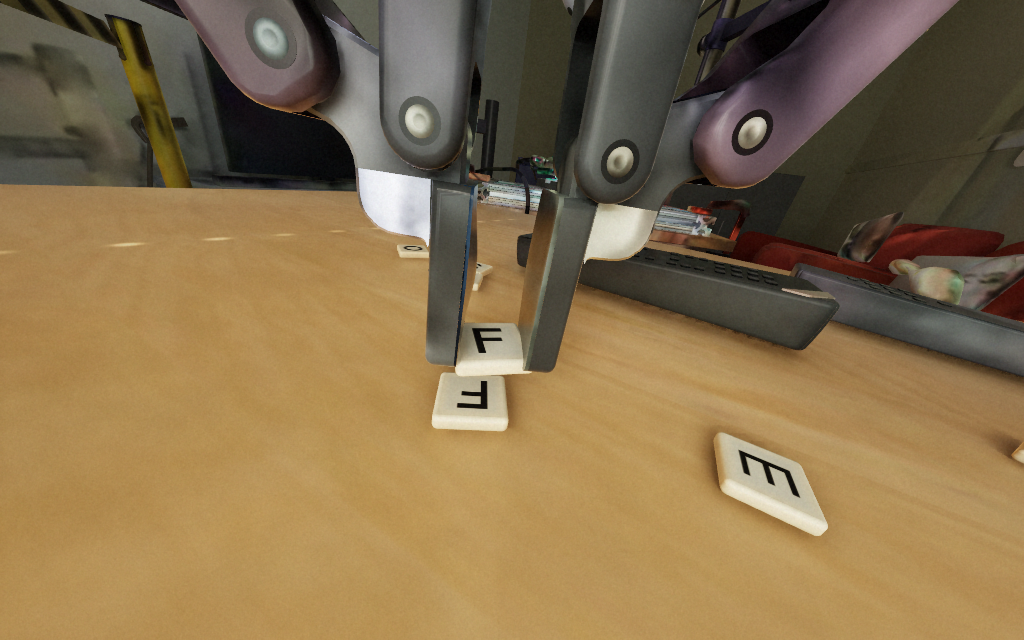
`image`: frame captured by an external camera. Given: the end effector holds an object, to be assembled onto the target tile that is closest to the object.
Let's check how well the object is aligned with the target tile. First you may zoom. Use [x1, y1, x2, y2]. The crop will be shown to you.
[370, 290, 550, 470]
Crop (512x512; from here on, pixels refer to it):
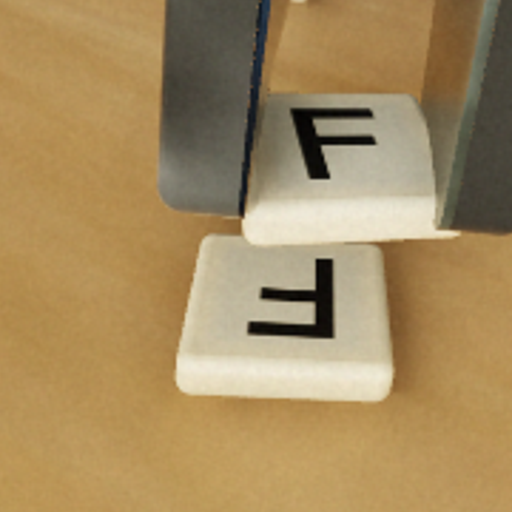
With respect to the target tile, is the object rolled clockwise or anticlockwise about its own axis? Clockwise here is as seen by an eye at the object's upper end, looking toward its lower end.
anticlockwise
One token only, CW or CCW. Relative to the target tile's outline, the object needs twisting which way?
CW
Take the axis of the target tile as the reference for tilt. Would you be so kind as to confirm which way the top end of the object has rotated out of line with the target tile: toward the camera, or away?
Toward
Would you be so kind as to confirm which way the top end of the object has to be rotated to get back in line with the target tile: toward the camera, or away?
Away
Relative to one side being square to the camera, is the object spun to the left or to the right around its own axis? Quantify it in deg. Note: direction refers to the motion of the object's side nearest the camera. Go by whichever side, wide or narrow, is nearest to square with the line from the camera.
right, 16°
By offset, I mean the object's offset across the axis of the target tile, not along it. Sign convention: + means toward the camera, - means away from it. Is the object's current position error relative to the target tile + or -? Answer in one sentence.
The error is -.
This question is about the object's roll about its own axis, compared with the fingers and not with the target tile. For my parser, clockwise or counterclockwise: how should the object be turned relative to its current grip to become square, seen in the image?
clockwise
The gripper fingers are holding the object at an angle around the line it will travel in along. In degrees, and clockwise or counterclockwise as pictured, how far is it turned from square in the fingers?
13 degrees, counterclockwise
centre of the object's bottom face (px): (338, 179)
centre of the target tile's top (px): (291, 294)
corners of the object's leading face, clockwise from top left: (224, 124), (410, 123), (468, 242), (243, 252)
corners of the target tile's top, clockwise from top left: (202, 227), (384, 239), (397, 374), (172, 364)
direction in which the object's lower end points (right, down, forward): [-0.15, 0.87, 0.47]
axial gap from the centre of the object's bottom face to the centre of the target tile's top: 12.1 mm
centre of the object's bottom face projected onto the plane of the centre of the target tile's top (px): (325, 284)
